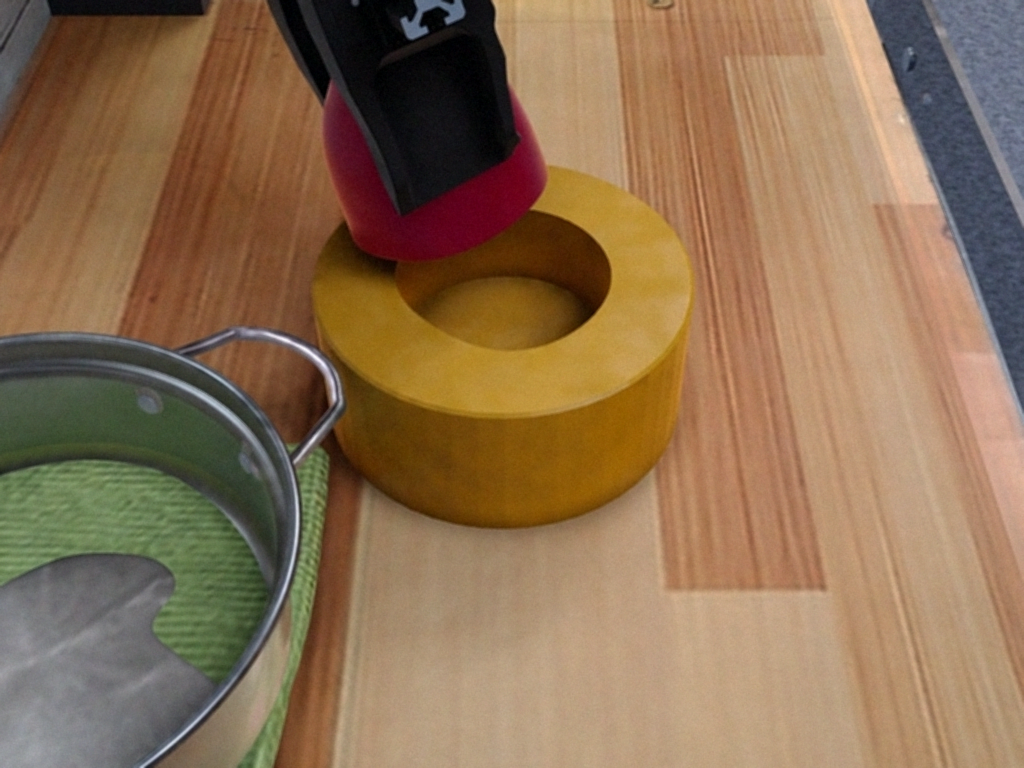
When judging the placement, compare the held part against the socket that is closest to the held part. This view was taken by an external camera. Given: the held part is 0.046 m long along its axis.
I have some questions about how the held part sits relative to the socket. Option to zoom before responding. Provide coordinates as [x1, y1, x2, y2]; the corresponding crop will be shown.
[190, 0, 670, 480]
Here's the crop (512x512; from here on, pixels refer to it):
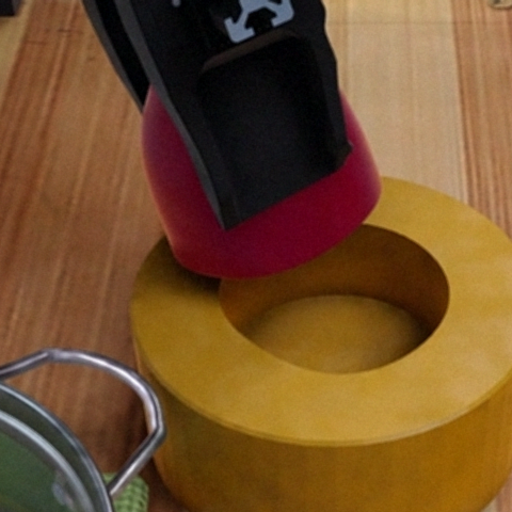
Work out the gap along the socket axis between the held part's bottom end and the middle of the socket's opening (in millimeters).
8 mm
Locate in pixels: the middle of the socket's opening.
(333, 292)
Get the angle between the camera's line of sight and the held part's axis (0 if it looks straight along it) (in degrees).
64°
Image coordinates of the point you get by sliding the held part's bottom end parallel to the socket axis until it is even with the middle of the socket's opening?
(278, 249)
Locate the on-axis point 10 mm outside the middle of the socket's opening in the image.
(333, 251)
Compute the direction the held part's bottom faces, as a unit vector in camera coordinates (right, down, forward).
[0.31, 0.76, 0.57]
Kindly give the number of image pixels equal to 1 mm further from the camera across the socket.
3.5
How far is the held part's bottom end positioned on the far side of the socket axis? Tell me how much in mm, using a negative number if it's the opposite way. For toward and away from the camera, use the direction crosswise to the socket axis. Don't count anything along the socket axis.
13
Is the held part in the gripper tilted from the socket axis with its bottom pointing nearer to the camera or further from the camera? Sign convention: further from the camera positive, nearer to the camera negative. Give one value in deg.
-11
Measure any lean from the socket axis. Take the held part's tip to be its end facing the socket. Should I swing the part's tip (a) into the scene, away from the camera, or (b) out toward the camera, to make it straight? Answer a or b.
a
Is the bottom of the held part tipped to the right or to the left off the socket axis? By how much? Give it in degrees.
Right, 18°
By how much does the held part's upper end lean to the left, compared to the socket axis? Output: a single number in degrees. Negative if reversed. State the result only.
18
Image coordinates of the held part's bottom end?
(276, 219)
